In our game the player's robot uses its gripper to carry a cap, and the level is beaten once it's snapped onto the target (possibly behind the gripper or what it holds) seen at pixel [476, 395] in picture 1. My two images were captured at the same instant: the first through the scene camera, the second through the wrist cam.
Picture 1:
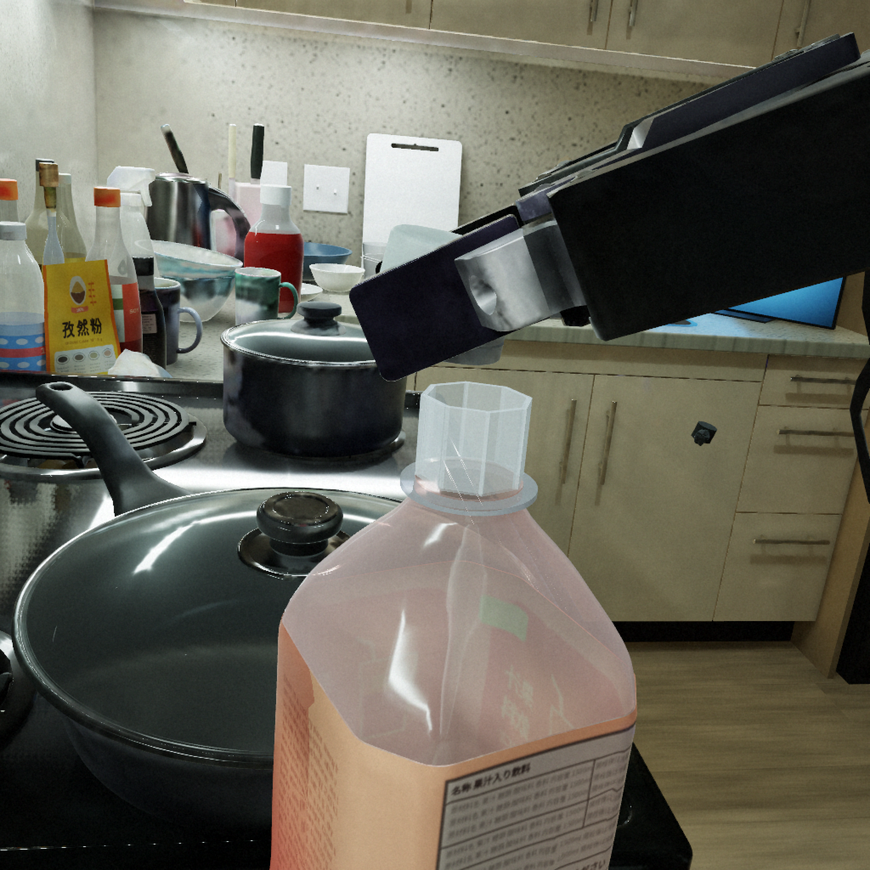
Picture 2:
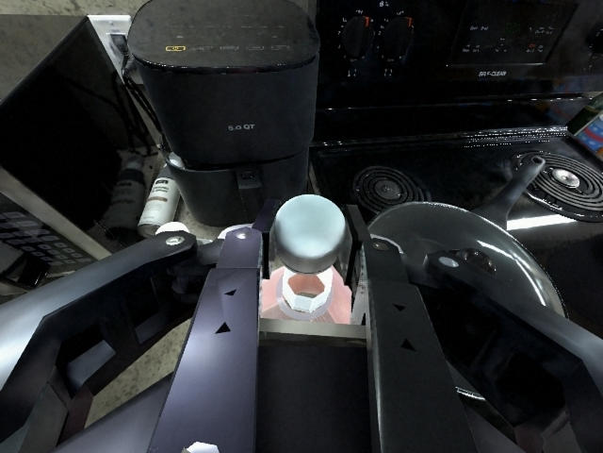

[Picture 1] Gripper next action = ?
Swing the cap's top 9.9° to the left, pivoting on its bottom. Shift the cap 11 mm to the right and 1 mm further from the camera. Then guide it straight on.
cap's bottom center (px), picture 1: (432, 342)
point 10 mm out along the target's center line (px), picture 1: (481, 353)
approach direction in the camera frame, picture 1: [-0.09, 0.95, 0.31]
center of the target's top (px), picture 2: (308, 275)
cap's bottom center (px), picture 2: (307, 244)
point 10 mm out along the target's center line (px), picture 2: (310, 267)
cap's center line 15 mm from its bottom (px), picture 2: (309, 232)
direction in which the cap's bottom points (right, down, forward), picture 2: [-0.02, 0.42, 0.91]
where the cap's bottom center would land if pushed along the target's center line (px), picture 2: (306, 255)
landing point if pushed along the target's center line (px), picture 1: (428, 392)
